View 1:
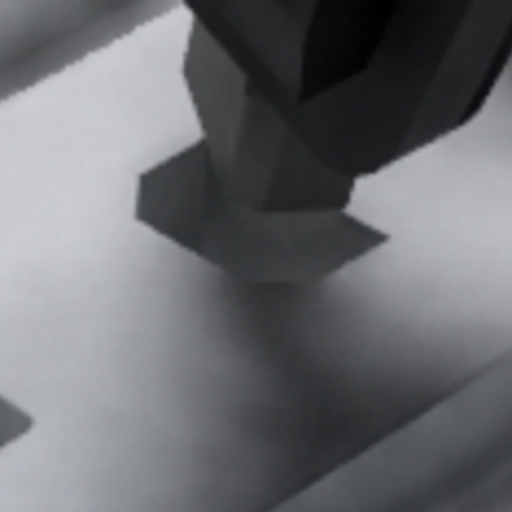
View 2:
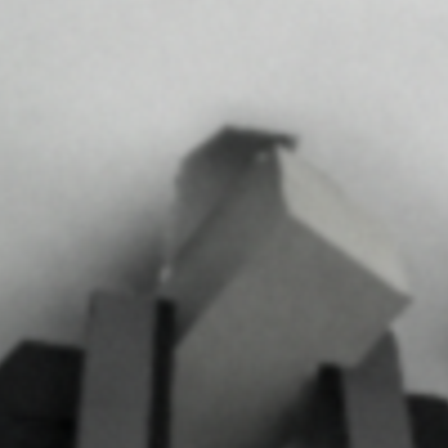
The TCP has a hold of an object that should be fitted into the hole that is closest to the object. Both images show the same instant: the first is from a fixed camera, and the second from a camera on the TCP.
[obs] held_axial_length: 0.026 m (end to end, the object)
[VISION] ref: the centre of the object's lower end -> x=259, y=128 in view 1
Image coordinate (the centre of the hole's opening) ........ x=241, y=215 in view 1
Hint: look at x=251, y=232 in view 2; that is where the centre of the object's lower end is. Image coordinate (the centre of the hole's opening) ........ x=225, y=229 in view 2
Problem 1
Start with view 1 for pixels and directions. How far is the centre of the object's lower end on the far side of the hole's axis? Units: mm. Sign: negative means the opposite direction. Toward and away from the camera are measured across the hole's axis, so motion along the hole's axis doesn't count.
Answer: +2

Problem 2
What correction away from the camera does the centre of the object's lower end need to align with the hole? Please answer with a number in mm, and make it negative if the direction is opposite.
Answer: -2

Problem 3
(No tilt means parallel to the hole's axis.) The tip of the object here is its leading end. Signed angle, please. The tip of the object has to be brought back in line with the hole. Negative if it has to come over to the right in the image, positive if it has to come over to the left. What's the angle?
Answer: -11°

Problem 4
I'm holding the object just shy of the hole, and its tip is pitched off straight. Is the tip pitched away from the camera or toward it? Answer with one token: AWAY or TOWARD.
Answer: AWAY

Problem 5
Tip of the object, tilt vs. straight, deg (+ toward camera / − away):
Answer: -7°
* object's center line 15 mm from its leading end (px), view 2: x=260, y=300
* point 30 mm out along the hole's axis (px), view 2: x=234, y=290
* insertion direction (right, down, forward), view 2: [-0.07, -0.21, 0.98]
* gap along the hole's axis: 5 mm
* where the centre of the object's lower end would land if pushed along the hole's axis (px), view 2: x=249, y=223
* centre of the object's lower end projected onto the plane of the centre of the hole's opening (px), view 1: x=255, y=198

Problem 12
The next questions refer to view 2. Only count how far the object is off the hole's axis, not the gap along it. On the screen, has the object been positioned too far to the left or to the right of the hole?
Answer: It has been positioned too far to the right.

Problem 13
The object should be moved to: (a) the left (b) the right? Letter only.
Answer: a
